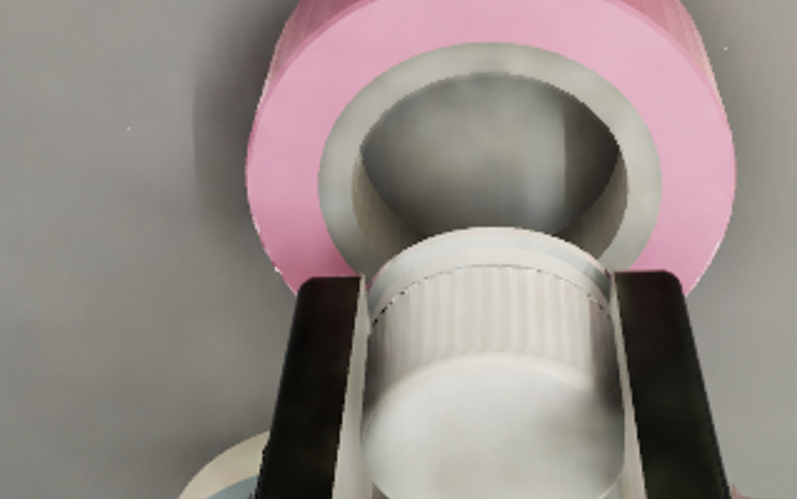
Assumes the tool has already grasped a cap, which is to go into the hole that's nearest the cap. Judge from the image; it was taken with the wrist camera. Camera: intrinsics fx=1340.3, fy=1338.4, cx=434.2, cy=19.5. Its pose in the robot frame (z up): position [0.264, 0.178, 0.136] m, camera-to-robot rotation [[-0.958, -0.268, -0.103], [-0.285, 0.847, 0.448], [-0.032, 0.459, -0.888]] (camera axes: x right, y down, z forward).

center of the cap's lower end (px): (492, 321)
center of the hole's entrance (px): (489, 192)
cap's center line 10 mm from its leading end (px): (494, 399)
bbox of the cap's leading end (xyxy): [358, 223, 626, 408]
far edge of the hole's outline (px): (490, 302)
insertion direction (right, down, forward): [0.03, -0.46, 0.89]
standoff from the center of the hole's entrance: 10 mm
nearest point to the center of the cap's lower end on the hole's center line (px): (489, 249)
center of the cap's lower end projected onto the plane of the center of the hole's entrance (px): (491, 262)
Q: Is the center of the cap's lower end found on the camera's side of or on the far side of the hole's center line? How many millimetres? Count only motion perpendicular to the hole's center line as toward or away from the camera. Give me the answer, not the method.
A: 9 mm to the far side
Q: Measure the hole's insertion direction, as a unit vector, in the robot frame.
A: [0.00, 0.00, -1.00]
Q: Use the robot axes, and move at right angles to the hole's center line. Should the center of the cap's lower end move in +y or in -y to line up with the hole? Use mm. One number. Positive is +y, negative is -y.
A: -9
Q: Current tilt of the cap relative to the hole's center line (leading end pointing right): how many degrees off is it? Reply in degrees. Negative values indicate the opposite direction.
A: -1
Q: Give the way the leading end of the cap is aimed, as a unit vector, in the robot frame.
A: [0.05, -0.12, -0.99]
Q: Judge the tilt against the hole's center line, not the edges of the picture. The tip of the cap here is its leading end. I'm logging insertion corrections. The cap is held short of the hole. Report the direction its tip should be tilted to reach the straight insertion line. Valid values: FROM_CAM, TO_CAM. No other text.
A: FROM_CAM
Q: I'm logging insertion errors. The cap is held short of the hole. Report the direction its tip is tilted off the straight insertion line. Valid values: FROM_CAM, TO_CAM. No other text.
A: TO_CAM
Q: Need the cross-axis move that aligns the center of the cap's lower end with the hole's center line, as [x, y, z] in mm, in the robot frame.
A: [3.0, -8.7, 0.0]
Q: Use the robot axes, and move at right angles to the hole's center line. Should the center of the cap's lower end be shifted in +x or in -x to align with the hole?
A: +x
